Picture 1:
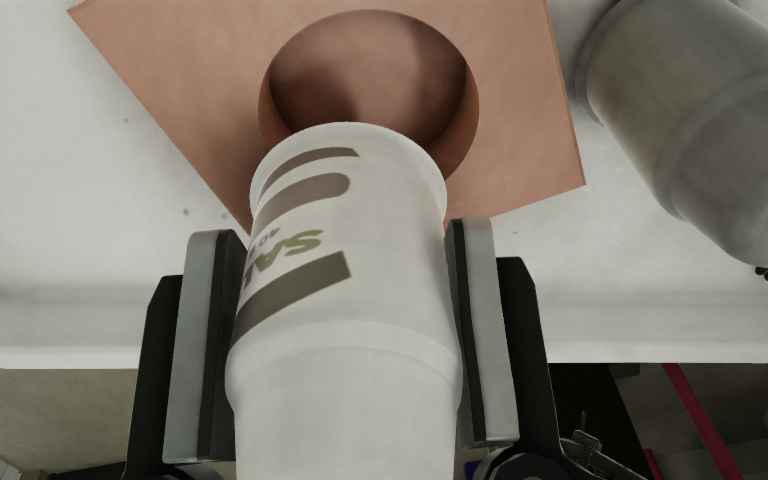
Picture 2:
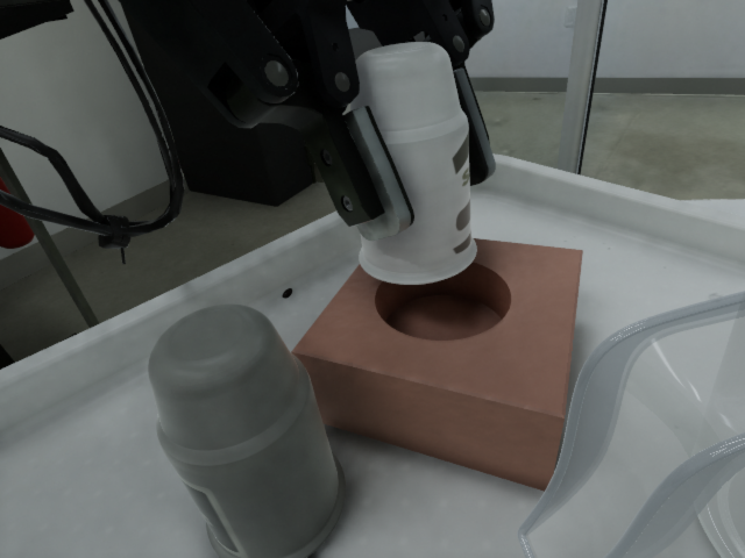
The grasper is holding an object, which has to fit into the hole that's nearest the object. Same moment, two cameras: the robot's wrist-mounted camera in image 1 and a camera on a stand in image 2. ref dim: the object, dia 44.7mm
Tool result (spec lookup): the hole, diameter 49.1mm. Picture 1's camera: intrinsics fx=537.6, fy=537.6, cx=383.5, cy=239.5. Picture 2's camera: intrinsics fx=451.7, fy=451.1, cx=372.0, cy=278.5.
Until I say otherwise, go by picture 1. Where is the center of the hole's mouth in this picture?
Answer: (369, 122)
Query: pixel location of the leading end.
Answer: (349, 202)
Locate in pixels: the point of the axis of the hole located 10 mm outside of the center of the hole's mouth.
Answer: (370, 146)
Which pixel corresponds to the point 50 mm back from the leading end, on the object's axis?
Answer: (347, 395)
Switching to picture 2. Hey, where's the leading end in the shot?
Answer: (417, 255)
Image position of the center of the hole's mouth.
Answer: (441, 294)
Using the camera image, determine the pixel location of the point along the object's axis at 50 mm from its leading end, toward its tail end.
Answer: (405, 123)
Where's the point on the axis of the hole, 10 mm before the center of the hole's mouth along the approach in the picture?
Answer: (440, 272)
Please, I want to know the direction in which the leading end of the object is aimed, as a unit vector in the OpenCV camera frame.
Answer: [0.13, 0.83, 0.55]
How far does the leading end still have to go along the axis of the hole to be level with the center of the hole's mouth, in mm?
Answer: 9 mm
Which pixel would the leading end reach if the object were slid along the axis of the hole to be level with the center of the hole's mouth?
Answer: (418, 273)
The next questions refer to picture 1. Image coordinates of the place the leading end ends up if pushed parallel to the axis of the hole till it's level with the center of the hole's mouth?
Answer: (349, 180)
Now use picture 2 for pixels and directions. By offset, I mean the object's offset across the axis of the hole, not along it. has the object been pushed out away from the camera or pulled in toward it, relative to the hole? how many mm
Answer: pushed out away from the camera, 14 mm
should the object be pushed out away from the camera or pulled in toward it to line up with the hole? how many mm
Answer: pulled in toward the camera, 14 mm
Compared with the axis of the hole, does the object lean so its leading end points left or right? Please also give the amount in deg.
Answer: right, 1.2 degrees
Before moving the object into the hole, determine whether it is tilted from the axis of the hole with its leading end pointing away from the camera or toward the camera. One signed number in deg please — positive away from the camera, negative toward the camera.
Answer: -1.1
